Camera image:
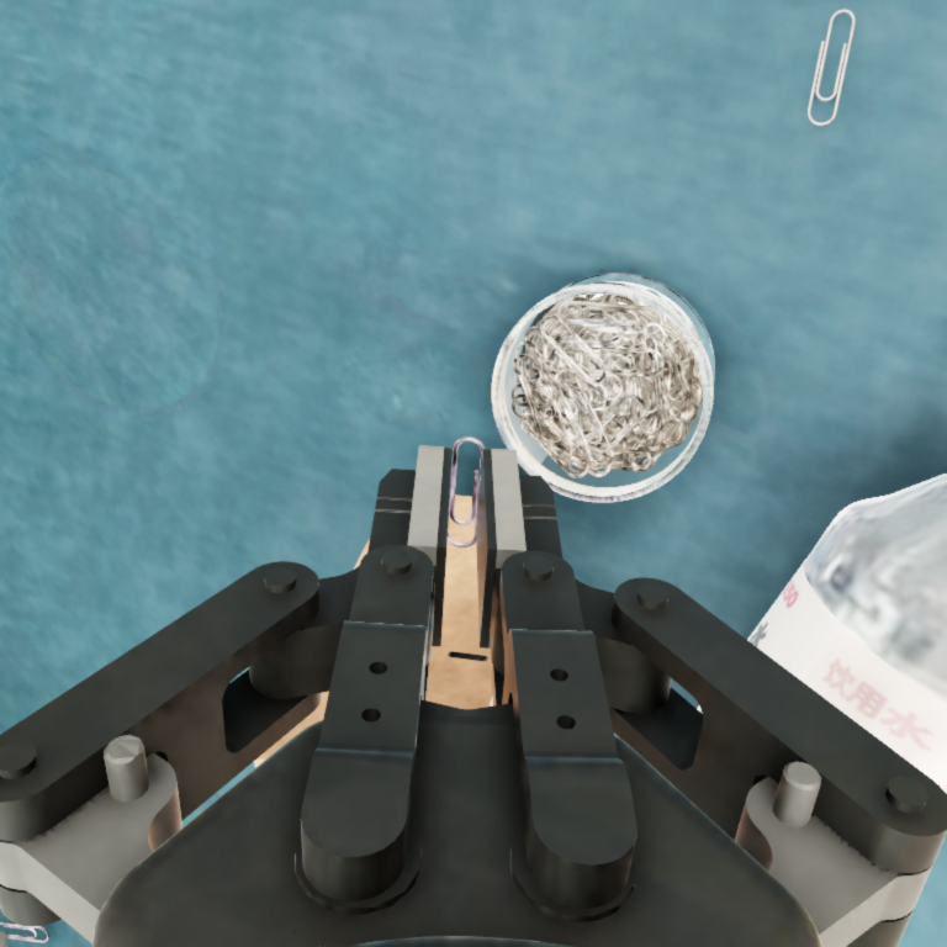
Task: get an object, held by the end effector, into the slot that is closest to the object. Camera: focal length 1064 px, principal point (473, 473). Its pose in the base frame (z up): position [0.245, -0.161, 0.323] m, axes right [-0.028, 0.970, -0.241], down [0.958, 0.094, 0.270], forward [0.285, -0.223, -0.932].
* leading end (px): (460, 546)
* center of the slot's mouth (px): (467, 656)
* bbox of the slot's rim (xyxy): [450, 651, 485, 660]
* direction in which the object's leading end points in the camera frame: [-0.06, 0.79, 0.61]
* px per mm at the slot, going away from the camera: 3.0
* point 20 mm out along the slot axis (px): (463, 587)
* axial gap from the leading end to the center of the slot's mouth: 28.5 mm
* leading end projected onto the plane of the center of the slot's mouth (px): (466, 646)
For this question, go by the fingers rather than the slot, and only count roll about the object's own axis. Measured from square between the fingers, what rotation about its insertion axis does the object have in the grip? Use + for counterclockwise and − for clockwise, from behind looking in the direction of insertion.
-8.2°
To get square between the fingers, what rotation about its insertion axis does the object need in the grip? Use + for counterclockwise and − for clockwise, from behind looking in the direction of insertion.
8.2°
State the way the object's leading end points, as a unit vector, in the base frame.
[0.93, -0.12, -0.34]
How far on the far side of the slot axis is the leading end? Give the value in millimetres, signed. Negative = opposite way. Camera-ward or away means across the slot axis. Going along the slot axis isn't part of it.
+3.2
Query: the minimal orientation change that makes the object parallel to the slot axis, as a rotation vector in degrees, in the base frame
[2, -3, 6]
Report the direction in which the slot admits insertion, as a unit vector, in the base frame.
[0.96, 0.00, -0.29]
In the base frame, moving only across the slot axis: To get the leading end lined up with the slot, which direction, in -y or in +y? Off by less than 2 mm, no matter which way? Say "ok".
ok
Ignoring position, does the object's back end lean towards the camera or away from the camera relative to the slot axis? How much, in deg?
4.8 degrees towards
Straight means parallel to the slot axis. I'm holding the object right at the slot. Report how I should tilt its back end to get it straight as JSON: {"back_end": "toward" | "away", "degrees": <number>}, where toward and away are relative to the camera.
{"back_end": "away", "degrees": 4.8}
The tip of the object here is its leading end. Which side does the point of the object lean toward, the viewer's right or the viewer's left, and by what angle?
The viewer's left, 5.6°
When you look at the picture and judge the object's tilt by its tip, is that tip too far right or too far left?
The tip is too far left.
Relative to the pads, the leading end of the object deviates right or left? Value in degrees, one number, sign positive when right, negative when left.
0.0
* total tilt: 7.4 degrees
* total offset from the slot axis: 3.2 mm
